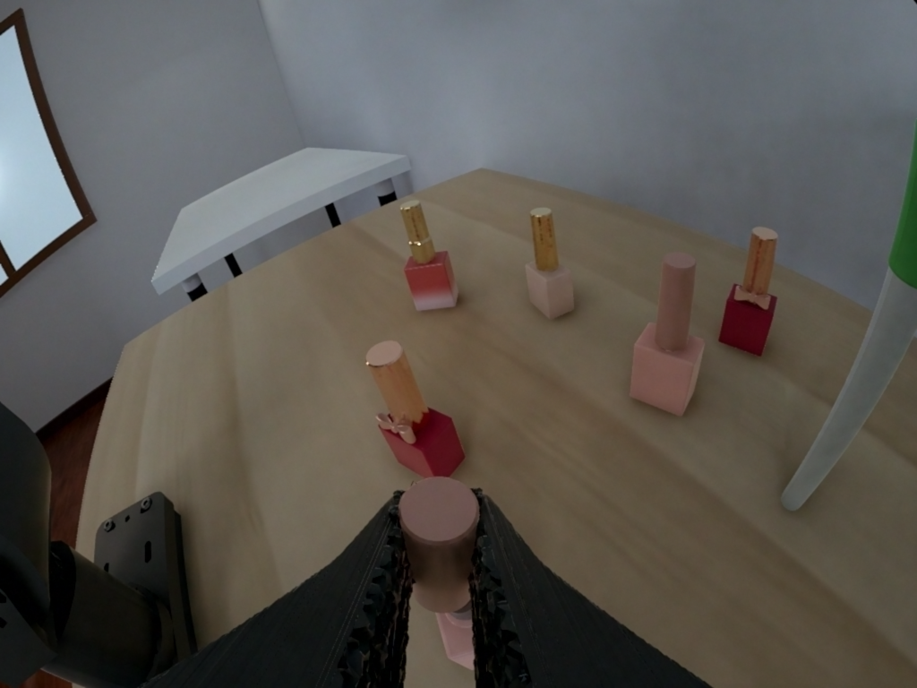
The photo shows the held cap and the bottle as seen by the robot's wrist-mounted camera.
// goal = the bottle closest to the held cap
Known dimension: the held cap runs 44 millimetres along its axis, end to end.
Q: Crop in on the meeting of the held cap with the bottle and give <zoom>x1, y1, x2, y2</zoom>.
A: <zoom>350, 500, 520, 670</zoom>
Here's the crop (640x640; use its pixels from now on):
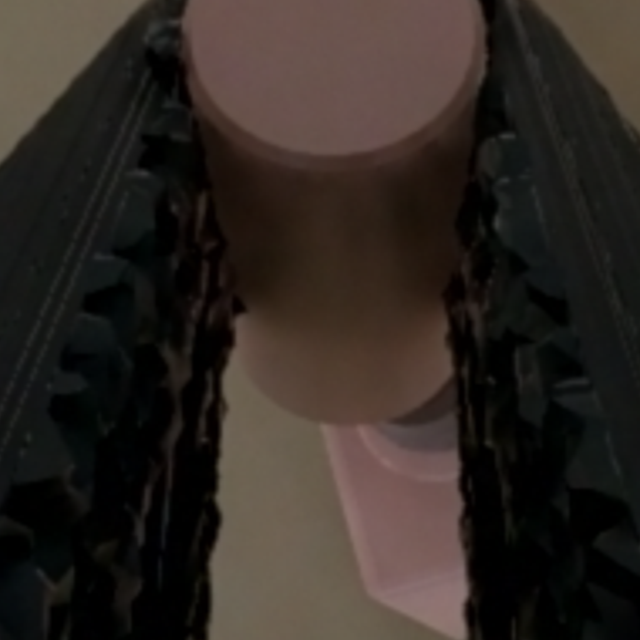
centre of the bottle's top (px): (412, 369)
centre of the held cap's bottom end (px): (348, 318)
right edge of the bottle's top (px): (476, 365)
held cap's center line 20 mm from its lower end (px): (342, 215)
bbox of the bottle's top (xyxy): [350, 311, 475, 428]
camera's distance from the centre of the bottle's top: 13.1 cm
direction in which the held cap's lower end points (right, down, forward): [-0.01, 0.80, 0.61]
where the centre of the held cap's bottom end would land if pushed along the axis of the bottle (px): (388, 364)
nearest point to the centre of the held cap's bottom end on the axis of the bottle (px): (374, 323)

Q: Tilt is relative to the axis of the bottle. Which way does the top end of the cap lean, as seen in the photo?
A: Right

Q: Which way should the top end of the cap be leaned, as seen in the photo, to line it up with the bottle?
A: Left

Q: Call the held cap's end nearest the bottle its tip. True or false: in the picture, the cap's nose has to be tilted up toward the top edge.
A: True

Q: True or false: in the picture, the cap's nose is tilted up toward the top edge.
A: False
